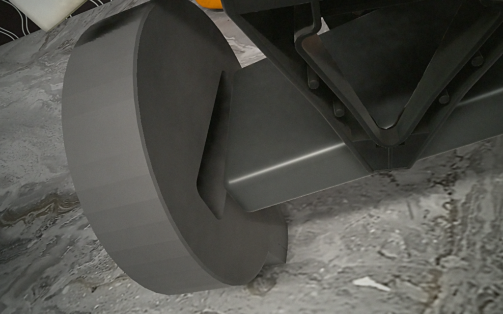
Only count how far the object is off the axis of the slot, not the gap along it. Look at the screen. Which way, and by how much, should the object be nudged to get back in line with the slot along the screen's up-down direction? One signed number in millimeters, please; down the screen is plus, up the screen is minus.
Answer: -1.1 mm

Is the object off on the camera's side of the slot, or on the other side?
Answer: the other side

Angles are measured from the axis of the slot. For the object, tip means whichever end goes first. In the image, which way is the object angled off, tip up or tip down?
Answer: Tip down
